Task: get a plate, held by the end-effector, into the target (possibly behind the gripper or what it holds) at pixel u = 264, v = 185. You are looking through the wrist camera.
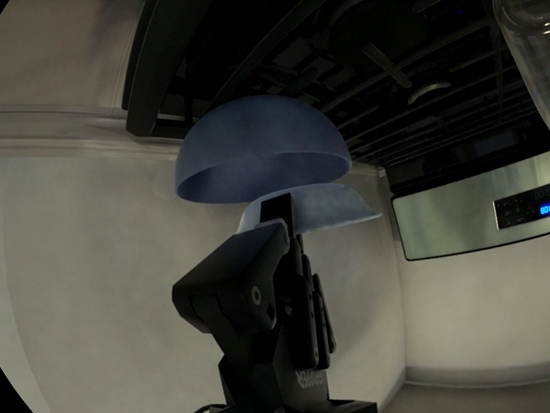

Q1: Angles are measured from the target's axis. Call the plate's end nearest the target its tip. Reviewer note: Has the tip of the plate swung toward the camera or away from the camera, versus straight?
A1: The tip has swung 2° toward the camera.
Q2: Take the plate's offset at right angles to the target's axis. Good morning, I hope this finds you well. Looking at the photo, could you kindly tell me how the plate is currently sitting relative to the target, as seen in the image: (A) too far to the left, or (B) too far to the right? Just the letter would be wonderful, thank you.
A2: B
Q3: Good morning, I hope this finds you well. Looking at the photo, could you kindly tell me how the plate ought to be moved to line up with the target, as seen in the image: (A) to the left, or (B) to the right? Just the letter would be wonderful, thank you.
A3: A
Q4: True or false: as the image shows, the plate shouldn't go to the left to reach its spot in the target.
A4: False
